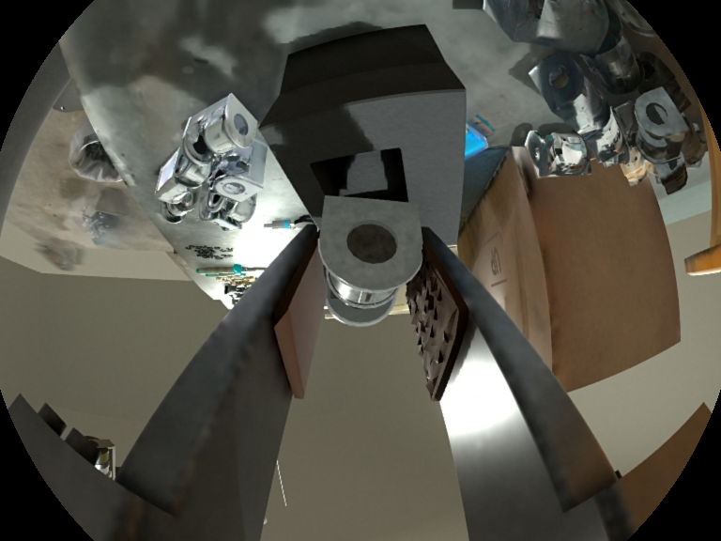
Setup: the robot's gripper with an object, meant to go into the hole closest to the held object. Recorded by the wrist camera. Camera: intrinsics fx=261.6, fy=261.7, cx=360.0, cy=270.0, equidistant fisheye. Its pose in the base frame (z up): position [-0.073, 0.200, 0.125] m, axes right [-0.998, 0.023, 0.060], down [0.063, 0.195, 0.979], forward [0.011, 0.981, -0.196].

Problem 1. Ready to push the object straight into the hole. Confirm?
Not yet. Twist the object 19° counterclockwise, as seen from its rear end. Then push it straight in.

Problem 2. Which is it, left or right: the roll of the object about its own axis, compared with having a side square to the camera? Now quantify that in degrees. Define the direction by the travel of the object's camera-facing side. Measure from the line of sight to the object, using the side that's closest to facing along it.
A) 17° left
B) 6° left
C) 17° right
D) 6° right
D

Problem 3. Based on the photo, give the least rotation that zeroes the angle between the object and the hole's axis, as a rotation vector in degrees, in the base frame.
[1, 1, 0]

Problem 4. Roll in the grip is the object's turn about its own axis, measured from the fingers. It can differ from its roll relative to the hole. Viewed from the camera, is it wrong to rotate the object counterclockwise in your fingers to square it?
No

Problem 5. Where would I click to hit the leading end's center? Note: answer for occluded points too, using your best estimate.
x=365, y=233

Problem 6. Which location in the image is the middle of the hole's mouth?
x=365, y=194

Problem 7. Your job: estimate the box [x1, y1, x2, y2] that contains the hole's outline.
[308, 147, 411, 228]

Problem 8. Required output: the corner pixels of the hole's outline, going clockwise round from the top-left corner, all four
x=308, y=163, x=400, y=147, x=411, y=220, x=341, y=228

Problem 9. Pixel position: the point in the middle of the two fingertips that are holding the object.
x=367, y=263

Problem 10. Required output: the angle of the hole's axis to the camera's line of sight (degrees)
45°

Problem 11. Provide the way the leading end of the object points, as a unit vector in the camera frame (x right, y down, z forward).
[0.02, -0.89, 0.45]

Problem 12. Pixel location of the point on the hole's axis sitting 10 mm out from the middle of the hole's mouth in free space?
x=365, y=212

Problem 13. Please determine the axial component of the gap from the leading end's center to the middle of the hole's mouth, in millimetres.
19 mm

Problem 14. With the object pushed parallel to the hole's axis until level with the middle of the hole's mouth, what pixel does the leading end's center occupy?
x=366, y=194
